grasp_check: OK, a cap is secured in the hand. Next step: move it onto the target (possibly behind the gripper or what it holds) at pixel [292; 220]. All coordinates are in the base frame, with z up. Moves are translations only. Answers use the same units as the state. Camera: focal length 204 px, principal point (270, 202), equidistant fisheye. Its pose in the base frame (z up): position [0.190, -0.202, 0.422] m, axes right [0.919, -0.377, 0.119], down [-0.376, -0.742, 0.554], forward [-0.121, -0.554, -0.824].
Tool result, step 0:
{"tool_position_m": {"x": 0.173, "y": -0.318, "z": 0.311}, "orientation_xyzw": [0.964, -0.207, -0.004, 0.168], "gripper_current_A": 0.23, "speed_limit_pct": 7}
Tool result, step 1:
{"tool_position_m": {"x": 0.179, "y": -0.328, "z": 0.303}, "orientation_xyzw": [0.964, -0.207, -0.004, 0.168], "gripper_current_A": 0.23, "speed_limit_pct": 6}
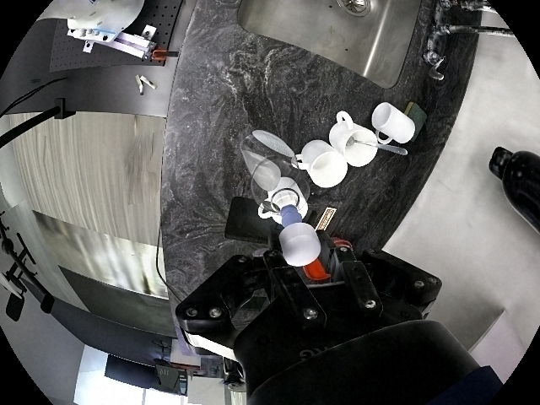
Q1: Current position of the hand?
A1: {"x": 0.179, "y": -0.328, "z": 0.303}
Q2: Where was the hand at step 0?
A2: {"x": 0.173, "y": -0.318, "z": 0.311}
